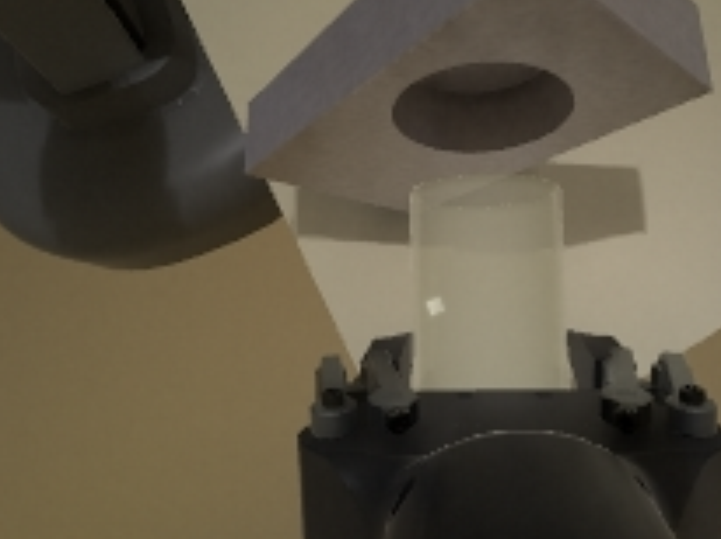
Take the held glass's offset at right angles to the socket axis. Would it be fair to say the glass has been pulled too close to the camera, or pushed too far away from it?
pushed
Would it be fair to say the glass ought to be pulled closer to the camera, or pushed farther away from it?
pulled
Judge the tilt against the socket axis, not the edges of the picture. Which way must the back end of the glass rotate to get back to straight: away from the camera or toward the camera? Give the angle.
Toward the camera, 7.4°
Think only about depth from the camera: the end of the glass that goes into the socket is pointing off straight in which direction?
Toward the camera
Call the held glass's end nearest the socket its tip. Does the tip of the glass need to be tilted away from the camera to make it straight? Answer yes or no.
yes
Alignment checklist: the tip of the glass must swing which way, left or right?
left
